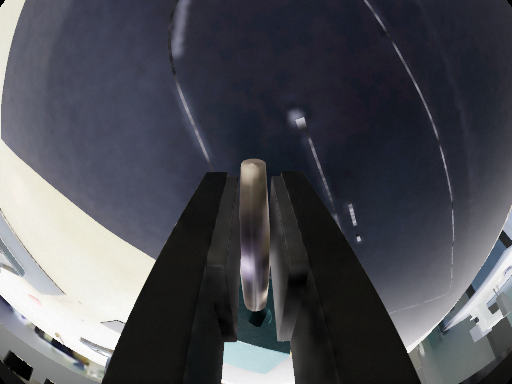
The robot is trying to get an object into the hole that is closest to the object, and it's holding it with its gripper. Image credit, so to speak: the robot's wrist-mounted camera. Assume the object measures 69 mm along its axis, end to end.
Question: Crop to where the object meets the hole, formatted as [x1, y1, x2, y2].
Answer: [190, 250, 310, 370]
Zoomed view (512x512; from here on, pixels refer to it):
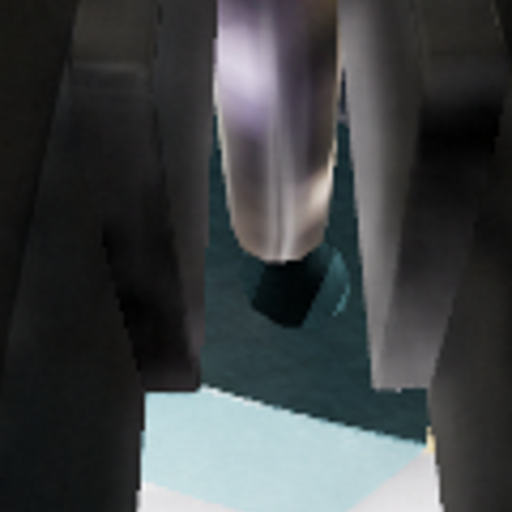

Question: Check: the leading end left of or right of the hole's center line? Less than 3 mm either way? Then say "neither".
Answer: Left

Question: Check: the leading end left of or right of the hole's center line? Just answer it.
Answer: Left

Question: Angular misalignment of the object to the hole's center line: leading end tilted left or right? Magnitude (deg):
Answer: 9° right
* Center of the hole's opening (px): [295, 278]
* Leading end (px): [279, 221]
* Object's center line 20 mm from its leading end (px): [277, 119]
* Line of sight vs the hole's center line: 26°
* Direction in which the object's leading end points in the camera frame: [0.01, 0.85, 0.53]
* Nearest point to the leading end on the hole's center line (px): [313, 237]
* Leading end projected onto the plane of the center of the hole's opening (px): [265, 263]
